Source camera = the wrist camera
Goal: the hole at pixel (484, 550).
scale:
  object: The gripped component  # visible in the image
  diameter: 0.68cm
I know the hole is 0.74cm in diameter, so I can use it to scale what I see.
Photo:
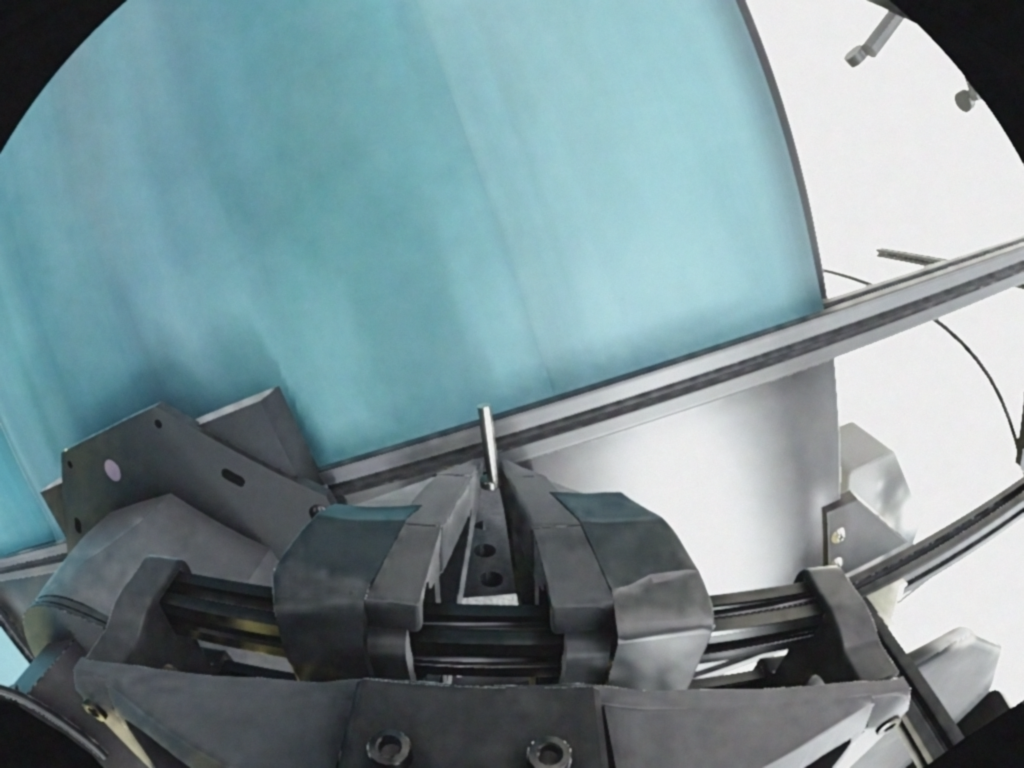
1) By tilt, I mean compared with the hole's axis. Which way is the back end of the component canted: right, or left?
It's canted left.
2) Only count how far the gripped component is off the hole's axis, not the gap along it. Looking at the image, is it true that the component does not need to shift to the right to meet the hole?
Yes
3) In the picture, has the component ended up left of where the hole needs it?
No
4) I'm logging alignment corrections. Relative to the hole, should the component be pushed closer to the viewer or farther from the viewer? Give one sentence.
It should be pushed closer to the viewer.
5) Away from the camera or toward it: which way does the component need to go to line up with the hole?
toward
